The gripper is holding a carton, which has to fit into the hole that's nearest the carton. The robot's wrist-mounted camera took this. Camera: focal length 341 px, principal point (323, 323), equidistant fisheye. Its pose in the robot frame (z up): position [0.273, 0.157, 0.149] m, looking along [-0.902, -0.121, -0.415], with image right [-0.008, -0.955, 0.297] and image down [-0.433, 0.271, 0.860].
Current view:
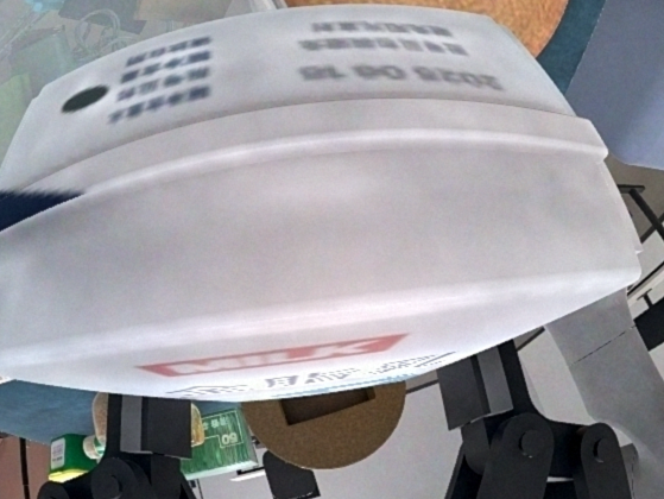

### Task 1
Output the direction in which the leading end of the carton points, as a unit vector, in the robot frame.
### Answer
[-0.98, -0.07, -0.20]
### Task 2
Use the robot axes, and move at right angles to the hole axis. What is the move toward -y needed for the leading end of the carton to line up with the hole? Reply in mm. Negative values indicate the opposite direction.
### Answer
8.9
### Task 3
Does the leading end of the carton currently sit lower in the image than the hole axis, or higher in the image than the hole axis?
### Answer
lower
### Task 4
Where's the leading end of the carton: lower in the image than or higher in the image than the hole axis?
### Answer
lower
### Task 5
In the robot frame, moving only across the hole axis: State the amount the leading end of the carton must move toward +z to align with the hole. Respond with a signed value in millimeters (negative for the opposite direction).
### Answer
-15.9
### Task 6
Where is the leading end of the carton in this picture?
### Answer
(311, 340)
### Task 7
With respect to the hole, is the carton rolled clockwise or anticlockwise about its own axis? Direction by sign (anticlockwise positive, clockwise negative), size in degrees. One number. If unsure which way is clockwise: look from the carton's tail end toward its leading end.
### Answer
-11
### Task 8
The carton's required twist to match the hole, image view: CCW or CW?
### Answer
CCW
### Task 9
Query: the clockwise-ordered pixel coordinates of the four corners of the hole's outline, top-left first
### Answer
(269, 369), (357, 343), (377, 398), (285, 427)
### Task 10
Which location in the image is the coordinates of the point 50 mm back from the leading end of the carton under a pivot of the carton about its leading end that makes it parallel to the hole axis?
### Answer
(304, 260)
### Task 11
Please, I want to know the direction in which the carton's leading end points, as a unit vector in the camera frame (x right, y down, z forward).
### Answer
[0.02, 0.23, 0.97]
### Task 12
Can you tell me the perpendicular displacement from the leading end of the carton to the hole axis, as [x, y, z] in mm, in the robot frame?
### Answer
[-0.1, -8.9, -15.9]
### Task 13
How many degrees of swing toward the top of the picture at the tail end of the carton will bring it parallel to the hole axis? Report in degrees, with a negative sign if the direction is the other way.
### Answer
12
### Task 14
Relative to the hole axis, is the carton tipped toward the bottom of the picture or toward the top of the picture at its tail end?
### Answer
down
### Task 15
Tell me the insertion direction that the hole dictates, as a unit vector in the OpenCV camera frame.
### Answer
[0.00, 0.43, 0.90]
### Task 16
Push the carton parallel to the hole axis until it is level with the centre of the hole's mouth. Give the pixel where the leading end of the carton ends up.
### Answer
(317, 407)
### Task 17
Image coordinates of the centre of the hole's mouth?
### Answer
(322, 384)
